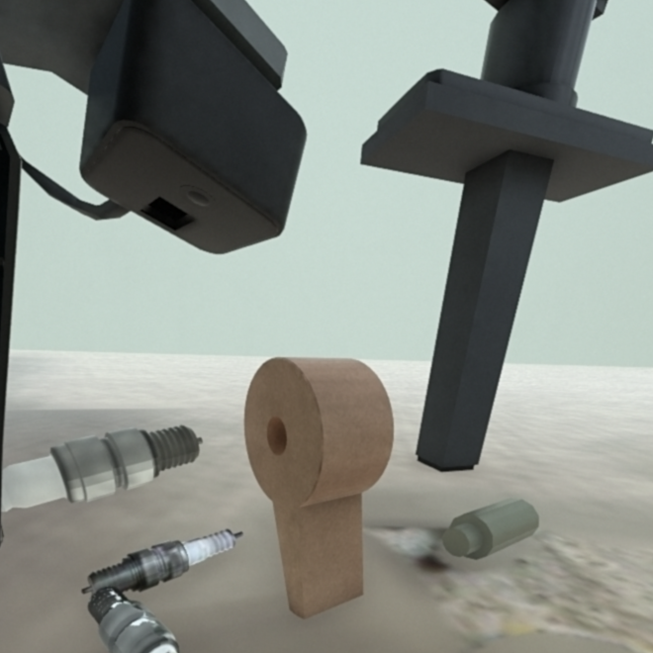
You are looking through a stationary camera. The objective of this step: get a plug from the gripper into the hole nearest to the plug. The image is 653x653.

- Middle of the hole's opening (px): (276, 436)
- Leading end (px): (202, 440)
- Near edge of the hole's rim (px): (286, 435)
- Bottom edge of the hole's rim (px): (278, 455)
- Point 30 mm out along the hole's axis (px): (203, 444)
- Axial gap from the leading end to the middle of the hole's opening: 30 mm
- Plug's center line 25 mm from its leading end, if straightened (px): (127, 447)
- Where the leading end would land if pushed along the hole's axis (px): (275, 432)
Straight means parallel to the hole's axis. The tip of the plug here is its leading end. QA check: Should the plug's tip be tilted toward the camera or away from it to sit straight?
The tip should be tilted 6° toward the camera.
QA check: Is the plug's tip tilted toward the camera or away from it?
The tip is tilted 6° away from the camera.
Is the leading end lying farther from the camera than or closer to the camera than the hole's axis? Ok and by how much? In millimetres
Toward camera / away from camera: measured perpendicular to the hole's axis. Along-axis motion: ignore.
1 mm farther
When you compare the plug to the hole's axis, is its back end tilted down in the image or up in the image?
Down
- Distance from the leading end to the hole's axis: 2 mm
